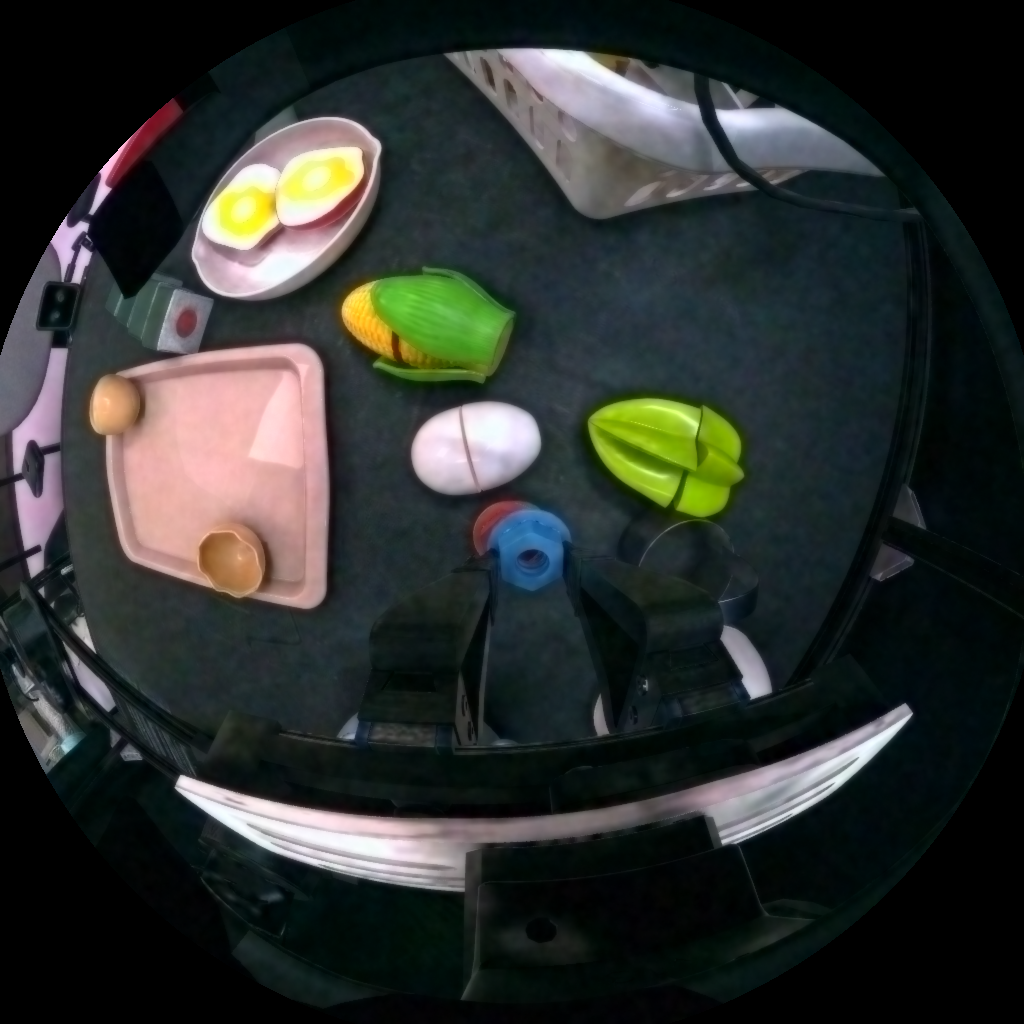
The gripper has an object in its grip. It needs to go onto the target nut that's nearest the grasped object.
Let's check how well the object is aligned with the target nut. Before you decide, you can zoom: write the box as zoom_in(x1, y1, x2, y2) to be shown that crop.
zoom_in(470, 450, 650, 630)
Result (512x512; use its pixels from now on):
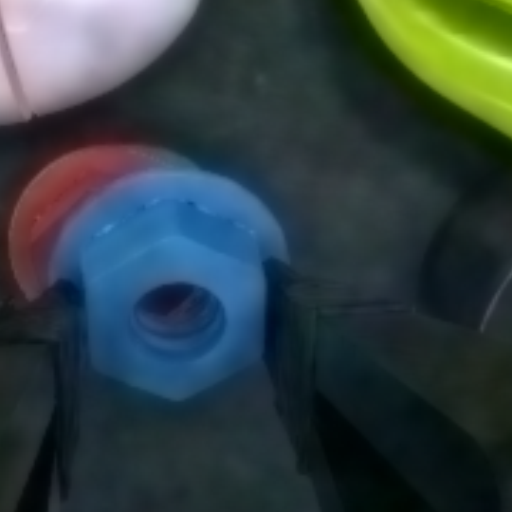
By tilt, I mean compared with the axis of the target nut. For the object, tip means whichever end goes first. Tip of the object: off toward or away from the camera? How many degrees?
Toward, 11°
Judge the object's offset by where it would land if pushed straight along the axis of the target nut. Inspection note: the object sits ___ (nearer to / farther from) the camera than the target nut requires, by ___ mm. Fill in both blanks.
Nearer to, 3.7 mm
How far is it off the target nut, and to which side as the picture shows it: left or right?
8.2 mm to the right
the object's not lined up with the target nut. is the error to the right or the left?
to the right
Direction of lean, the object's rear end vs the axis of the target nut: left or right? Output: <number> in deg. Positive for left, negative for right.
0
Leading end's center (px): x=169, y=272
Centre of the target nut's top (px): x=113, y=269
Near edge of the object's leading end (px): x=160, y=164
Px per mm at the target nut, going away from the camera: 6.0
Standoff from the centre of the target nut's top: 13.1 mm
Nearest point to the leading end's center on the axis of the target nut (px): x=114, y=301
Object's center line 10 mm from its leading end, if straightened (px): x=173, y=298
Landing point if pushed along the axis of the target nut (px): x=163, y=242
